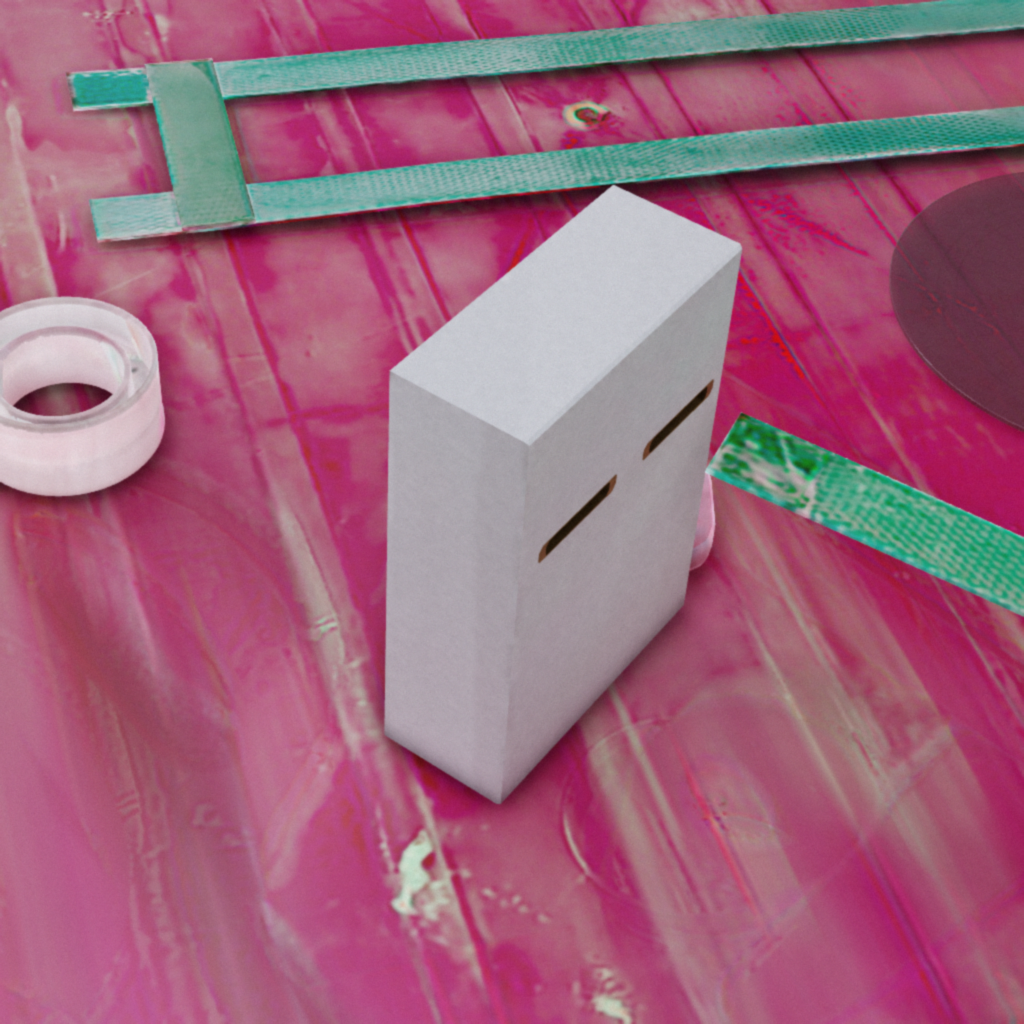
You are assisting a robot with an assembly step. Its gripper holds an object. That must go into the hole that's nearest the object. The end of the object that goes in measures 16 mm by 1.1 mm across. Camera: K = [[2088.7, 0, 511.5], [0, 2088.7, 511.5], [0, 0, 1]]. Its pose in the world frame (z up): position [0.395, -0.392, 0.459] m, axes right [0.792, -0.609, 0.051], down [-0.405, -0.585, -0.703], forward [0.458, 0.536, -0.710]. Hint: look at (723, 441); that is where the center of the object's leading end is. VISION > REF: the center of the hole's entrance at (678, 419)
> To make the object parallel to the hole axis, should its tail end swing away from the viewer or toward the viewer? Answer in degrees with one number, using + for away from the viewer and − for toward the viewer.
-12

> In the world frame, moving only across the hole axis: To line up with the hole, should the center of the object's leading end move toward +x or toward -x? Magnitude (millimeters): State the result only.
0.0 mm

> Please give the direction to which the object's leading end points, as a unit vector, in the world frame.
[-0.44, 0.89, 0.13]

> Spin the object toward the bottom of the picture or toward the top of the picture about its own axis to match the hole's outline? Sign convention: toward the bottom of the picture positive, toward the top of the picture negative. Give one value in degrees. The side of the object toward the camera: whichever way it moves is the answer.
-1

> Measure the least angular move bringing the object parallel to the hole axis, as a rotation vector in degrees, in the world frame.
[-7, -2, -9]

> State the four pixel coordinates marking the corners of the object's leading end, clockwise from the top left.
(741, 412), (739, 415), (704, 472), (706, 468)

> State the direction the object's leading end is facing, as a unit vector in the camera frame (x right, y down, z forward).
[-0.88, -0.44, 0.18]

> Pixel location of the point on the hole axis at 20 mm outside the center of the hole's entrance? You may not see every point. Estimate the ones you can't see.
(782, 471)

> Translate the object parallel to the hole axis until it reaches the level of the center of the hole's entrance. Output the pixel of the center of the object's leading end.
(678, 419)

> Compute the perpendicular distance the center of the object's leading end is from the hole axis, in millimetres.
0.0
